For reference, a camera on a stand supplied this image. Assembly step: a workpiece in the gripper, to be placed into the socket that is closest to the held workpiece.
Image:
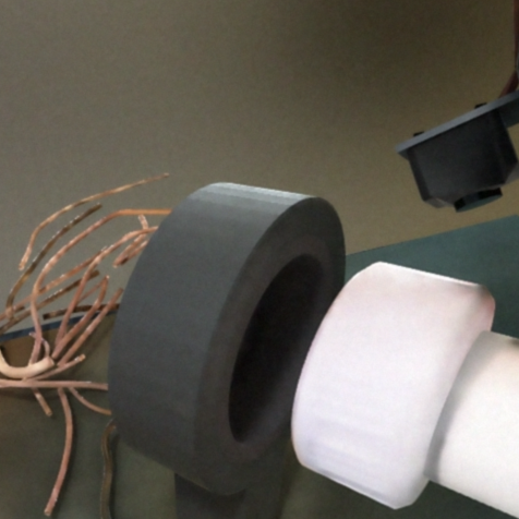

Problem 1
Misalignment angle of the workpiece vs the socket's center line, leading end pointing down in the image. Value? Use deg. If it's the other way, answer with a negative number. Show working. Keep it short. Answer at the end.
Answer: Leading end at (339, 364)
30 mm back along its center line: (433, 397)
If it were straight, that would be at (434, 395)
The difference has a component of 1.9 px down in the image
At about 3.23 px/mm, that's 1.9 / 3.23 = 0.6 mm
Its tail end leans asin(0.6 / 30) = 1° that way, so its leading end points up in the image
So: -1
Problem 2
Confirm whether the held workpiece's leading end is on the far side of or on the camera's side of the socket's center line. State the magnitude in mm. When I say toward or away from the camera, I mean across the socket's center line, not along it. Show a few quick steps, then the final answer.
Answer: Leading end at (339, 364), socket at (281, 353)
Gap along the axis ≈ 21.1 mm
Pushed straight in, it lands at (281, 345)
Its miss has a component of 2.2 px towards the camera
Scale that way ≈ 0.99 px/mm
Offset = 2.2 / 0.99 = 2.2 mm
So: 2.2 mm to the camera's side
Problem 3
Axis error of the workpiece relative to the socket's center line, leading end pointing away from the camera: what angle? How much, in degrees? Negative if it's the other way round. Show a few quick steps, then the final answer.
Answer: If it were straight, the workpiece would be seen about 75° from end-on
It's seen about 74° from end-on
Its tail end leans 75 - 74 = 1° towards the camera, so its leading end points away from the camera
So: 1
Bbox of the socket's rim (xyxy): [228, 254, 325, 446]
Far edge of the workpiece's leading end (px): (364, 373)
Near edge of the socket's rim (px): (241, 340)
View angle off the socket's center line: 70 deg
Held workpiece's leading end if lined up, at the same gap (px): (338, 372)
